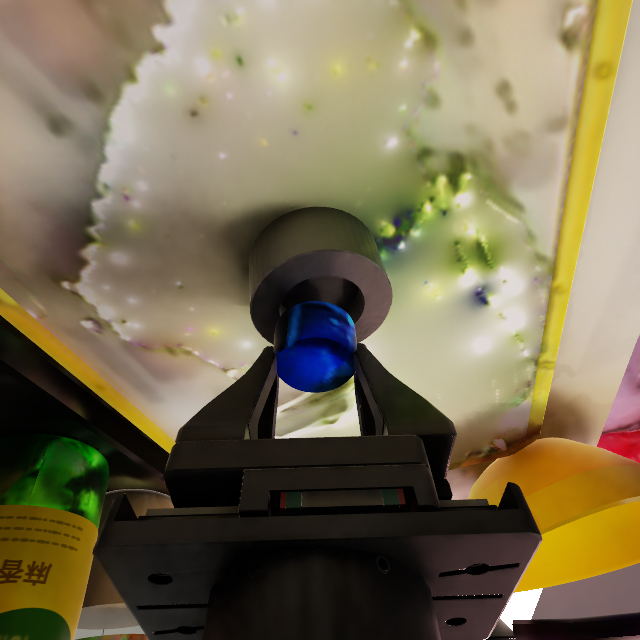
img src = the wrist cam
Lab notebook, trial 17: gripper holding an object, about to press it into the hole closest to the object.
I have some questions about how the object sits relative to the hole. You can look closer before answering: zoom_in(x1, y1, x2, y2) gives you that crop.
zoom_in(220, 220, 420, 420)
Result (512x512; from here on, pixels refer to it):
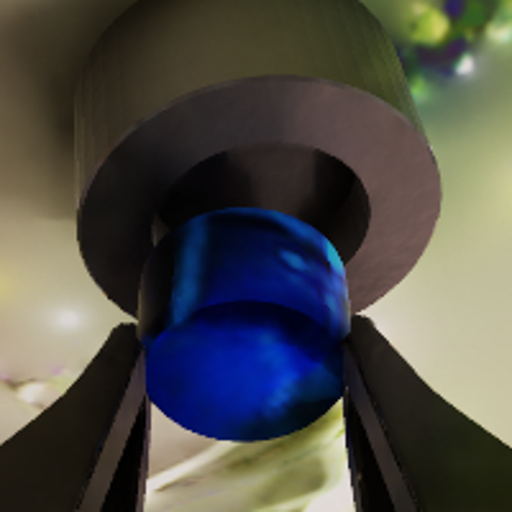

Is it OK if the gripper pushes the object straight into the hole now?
Not yet. Tilt the object's back end 5° right and 7° away from the camera, pivoting on its leading end. Shift the object 5 mm right and 9 mm towards the camera. Then slide it straight in.
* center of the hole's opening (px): (262, 227)
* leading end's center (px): (243, 289)
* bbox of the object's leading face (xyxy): [141, 207, 346, 361]
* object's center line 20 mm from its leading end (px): (244, 368)
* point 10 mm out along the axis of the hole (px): (269, 267)
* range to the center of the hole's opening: 19.5 cm
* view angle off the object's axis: 41°
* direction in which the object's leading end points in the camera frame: [-0.02, -0.64, 0.77]
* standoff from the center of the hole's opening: 6 mm
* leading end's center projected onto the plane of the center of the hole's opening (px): (239, 266)
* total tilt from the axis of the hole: 8°
